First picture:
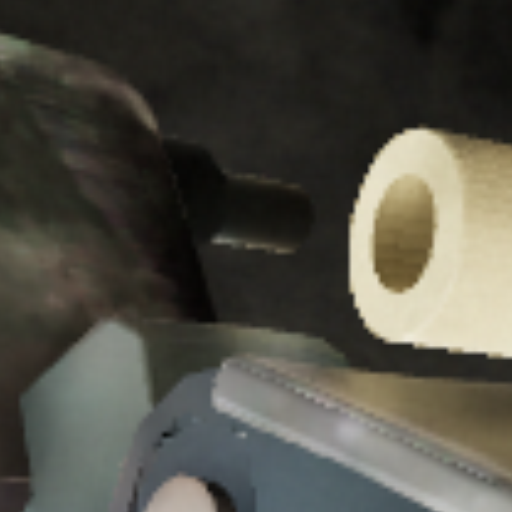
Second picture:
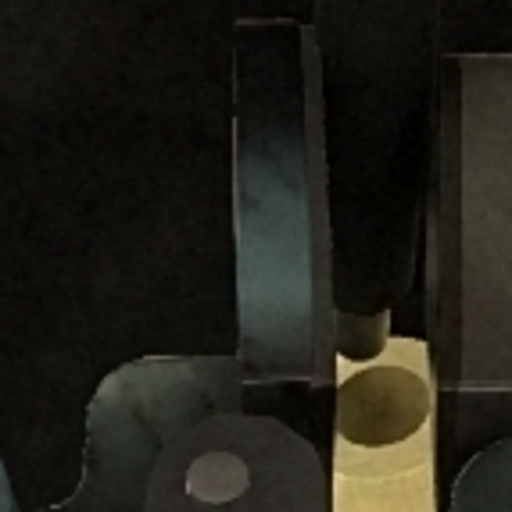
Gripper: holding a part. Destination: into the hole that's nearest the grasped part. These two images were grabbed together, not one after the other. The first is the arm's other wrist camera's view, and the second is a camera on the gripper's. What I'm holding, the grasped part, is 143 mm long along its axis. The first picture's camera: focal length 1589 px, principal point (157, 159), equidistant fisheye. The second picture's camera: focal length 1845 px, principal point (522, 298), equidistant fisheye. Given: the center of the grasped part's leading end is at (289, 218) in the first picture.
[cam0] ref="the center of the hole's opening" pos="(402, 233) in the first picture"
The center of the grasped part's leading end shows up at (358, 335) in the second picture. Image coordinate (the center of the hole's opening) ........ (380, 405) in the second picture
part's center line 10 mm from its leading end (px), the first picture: (206, 203)
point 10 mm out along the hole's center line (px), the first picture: (309, 217)
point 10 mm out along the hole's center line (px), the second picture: (362, 345)
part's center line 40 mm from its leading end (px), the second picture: (371, 103)
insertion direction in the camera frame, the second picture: [0.12, 0.67, 0.73]
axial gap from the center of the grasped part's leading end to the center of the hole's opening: 12 mm
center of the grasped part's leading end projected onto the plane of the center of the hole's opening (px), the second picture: (380, 409)
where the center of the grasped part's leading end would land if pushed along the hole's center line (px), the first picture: (404, 238)
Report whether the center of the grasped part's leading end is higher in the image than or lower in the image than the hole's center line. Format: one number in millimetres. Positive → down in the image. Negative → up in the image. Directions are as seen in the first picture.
0
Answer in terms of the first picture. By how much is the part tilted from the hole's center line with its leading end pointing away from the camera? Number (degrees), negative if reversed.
17
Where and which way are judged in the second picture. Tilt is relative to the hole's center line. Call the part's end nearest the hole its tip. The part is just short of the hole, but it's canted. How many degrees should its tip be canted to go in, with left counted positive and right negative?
-9°
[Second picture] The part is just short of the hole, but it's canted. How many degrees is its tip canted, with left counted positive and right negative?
+9°
